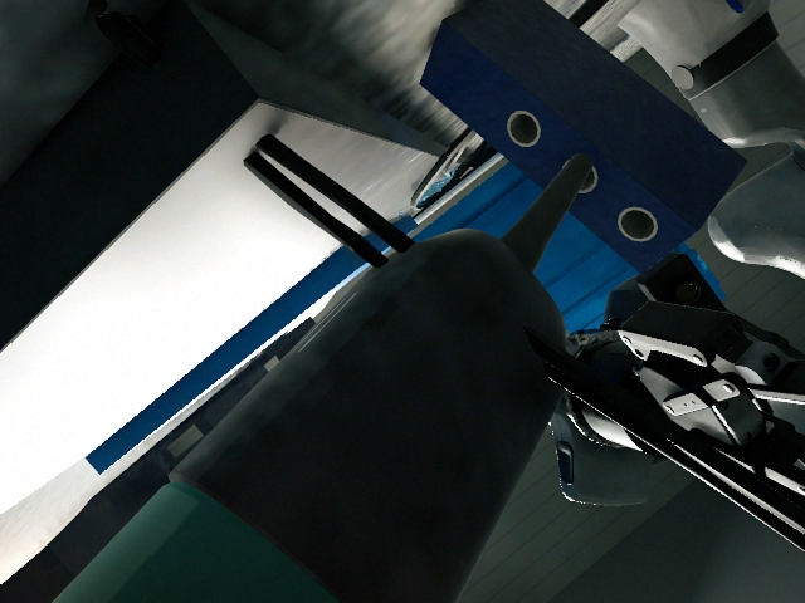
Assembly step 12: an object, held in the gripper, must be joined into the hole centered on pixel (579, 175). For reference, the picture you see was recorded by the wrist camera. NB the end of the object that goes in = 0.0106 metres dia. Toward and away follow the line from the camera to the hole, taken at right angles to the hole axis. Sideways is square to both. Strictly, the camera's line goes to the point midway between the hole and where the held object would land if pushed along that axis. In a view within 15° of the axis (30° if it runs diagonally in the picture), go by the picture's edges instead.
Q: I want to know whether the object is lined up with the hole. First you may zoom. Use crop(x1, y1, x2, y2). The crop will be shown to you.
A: crop(520, 90, 650, 220)
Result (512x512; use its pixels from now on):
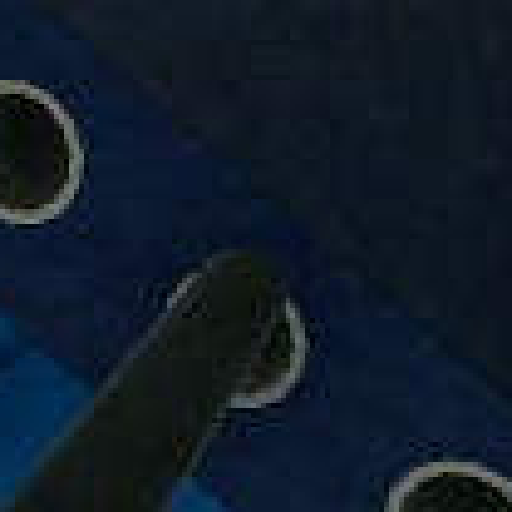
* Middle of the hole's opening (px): (233, 338)
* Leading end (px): (243, 288)
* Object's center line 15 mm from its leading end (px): (178, 381)
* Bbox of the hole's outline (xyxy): [176, 278, 292, 395]
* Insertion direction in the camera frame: [0.64, -0.57, 0.51]
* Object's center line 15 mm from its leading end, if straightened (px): (155, 370)
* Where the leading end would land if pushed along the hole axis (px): (287, 248)
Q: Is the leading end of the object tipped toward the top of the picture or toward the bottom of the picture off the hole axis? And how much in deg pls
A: 7° up
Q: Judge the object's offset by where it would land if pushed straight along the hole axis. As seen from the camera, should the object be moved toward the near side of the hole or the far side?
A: far
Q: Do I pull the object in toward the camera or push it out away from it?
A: Push it out away from the camera, 10 mm.
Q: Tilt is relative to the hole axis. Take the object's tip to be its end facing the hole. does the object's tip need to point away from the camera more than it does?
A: no
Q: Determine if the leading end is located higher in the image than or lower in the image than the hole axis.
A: Higher
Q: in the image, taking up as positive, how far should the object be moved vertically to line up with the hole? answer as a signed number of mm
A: -3 mm
